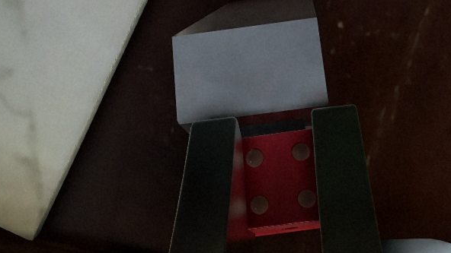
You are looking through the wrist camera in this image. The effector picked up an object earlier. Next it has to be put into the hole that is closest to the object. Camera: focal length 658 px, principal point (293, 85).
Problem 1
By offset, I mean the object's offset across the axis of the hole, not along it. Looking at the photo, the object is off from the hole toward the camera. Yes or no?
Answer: Yes
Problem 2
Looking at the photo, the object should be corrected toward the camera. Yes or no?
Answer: No
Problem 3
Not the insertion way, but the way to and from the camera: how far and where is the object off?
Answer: 9.3 mm too close to the camera
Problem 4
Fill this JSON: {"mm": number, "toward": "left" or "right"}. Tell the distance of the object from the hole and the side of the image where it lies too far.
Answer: {"mm": 2.7, "toward": "right"}
